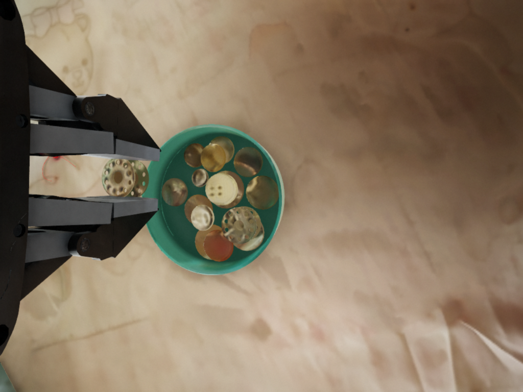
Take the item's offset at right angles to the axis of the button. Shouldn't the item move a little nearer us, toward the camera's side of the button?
Yes

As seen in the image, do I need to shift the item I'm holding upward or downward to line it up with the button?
downward

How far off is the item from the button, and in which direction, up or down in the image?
8 mm up
